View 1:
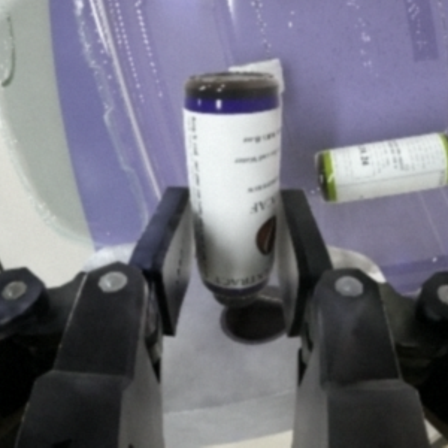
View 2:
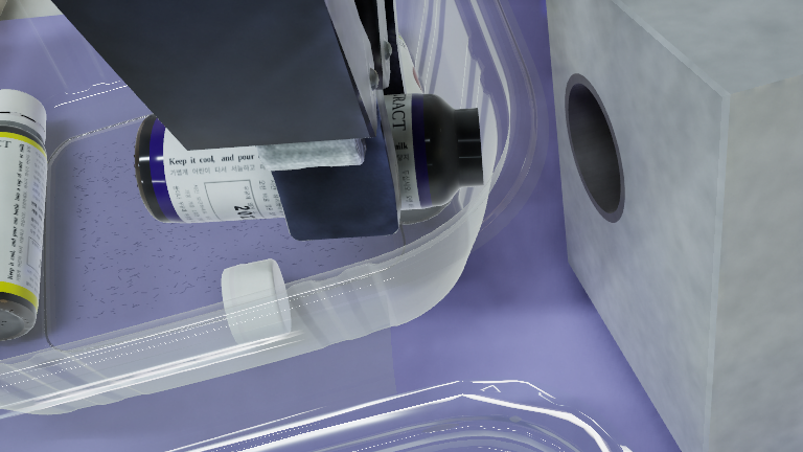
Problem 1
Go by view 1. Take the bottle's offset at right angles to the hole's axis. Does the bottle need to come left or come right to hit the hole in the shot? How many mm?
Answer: Right, 5 mm
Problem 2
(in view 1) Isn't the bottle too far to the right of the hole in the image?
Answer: No
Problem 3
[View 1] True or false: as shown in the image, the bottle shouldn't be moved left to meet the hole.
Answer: True
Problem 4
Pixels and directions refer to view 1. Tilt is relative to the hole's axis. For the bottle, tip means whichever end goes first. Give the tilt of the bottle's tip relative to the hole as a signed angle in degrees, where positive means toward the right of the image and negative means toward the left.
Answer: -13°
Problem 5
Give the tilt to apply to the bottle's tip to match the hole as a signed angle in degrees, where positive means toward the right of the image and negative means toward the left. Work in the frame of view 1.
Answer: +13°
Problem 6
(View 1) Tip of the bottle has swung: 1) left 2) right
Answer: 1
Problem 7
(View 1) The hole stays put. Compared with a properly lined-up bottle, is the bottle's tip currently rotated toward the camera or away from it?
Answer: The tip is rotated 6° away from the camera.
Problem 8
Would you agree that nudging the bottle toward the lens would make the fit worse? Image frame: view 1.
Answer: Yes
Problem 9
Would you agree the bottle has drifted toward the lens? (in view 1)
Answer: Yes
